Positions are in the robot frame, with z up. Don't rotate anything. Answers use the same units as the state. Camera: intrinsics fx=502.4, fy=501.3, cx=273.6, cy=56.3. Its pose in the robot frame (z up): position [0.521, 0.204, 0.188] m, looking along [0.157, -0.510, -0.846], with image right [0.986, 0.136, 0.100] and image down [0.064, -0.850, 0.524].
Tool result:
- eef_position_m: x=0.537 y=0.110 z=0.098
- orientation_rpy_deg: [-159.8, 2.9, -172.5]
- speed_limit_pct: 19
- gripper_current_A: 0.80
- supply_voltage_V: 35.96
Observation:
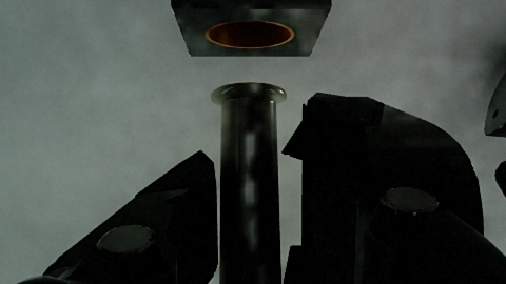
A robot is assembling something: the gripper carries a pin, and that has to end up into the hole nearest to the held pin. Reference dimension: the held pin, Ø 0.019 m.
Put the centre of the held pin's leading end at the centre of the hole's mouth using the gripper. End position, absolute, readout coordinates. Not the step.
x=0.537 y=0.119 z=0.086
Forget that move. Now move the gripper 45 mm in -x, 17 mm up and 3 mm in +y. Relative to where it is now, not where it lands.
x=-0.045 y=0.003 z=0.017
